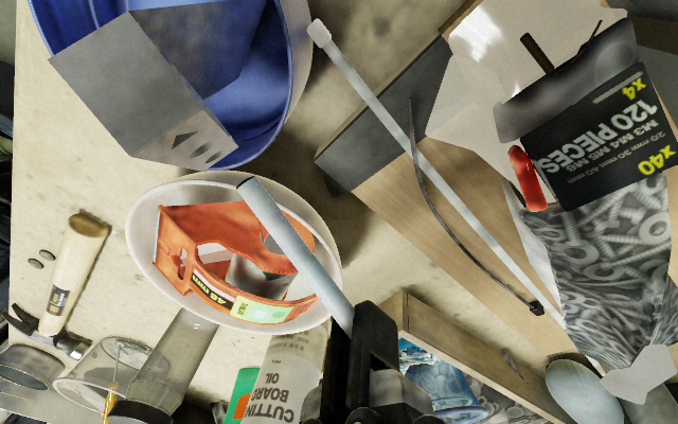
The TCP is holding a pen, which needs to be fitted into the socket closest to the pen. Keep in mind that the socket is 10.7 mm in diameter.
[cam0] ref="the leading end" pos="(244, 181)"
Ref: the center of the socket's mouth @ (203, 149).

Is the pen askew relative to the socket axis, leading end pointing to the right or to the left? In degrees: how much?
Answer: right, 1 deg
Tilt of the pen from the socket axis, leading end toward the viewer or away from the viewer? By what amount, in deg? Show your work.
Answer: If it were straight, the pen would be seen about 86° from end-on
It's seen about 81° from end-on
Its rear end leans 86 - 81 = 5° toward the viewer, so its leading end points away from the viewer
Final answer: away, 5 deg
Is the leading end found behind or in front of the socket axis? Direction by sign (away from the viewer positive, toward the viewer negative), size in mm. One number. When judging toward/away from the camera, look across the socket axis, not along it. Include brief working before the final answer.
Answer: Leading end at (244, 181), socket at (203, 149)
Gap along the axis ≈ 16.6 mm
Pushed straight in, it lands at (215, 143)
Its miss has a component of 1.3 px away from the viewer
Scale that way ≈ 0.67 px/mm
Offset = 1.3 / 0.67 = 1.9 mm
Final answer: 1.9
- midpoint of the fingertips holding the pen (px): (364, 316)
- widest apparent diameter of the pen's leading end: 24 px
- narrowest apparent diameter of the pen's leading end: 4 px
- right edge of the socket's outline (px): (216, 140)
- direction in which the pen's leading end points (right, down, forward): [-0.58, -0.81, -0.11]
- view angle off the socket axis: 78 deg
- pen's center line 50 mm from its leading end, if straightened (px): (325, 284)
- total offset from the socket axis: 4.9 mm
